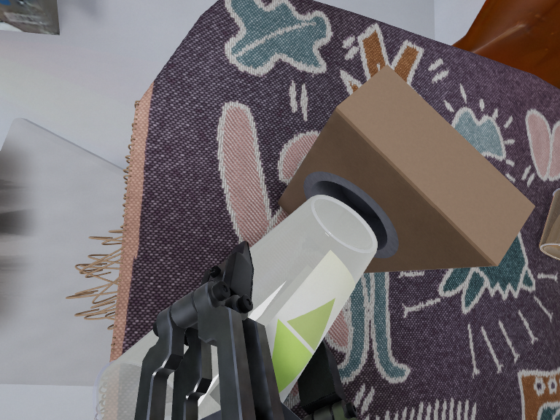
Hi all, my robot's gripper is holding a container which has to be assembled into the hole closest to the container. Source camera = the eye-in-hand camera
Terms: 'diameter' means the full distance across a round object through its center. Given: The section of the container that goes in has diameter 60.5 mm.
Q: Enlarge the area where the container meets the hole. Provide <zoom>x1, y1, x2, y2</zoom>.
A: <zoom>210, 130, 420, 340</zoom>
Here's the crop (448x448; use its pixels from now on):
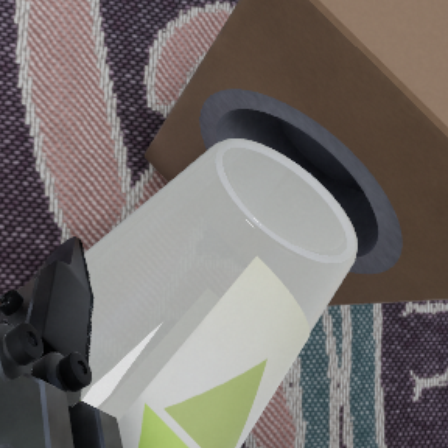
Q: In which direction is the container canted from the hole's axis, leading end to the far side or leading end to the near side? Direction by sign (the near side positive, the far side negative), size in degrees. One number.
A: 1
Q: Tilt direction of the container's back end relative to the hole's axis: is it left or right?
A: right
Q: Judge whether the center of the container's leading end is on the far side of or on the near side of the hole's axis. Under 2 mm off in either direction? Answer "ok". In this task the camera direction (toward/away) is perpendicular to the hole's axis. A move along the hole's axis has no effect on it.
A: far side
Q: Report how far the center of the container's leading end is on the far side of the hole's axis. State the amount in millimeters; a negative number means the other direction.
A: 3.0
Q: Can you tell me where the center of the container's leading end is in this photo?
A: x=281, y=197
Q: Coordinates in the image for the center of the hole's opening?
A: x=289, y=186
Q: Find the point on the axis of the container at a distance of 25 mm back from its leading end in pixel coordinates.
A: x=232, y=254
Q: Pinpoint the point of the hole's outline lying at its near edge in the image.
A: x=325, y=148
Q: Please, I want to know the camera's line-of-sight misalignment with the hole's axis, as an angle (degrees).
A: 63
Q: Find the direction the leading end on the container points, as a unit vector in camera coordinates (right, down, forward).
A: [0.66, -0.69, 0.31]
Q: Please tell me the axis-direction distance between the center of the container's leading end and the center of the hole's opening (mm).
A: 3.3
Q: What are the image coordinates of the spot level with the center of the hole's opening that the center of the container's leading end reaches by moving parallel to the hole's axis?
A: x=287, y=190
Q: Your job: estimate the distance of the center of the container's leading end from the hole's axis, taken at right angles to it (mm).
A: 3.0
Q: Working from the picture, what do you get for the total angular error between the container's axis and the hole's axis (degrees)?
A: 3
